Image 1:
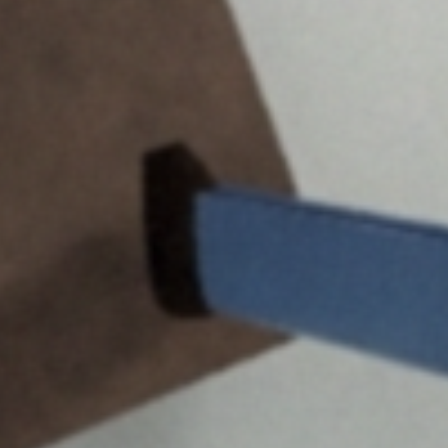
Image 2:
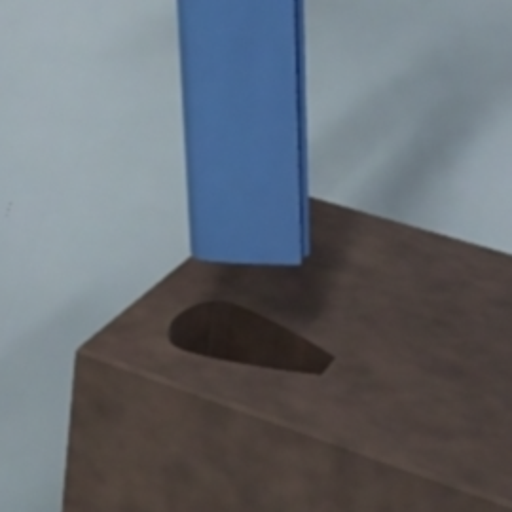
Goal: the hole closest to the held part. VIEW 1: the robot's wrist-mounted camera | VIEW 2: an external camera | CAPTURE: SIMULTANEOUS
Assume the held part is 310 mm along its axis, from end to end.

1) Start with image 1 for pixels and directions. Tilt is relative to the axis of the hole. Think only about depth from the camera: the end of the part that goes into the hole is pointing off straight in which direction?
Toward the camera

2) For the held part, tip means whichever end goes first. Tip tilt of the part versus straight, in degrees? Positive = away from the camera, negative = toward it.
-5°

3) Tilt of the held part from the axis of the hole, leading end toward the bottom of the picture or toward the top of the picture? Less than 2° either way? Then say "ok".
Up

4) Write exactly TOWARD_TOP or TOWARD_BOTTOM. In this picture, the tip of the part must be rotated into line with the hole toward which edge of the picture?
TOWARD_BOTTOM

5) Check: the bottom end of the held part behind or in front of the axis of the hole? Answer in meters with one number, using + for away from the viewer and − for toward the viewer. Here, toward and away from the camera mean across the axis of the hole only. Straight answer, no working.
-0.0003
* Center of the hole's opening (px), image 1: (193, 230)
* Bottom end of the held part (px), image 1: (226, 249)
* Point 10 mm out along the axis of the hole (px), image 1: (228, 227)
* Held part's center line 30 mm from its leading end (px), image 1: (380, 286)
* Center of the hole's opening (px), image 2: (251, 340)
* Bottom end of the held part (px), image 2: (248, 250)
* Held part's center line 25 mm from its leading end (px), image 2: (239, 23)
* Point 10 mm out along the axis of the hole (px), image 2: (262, 257)
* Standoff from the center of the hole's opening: 0.0097 m
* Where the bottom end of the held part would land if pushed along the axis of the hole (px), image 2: (238, 331)
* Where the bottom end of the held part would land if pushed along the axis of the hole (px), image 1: (192, 251)

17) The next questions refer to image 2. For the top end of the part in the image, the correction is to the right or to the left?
right

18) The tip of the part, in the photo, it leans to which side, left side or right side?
right
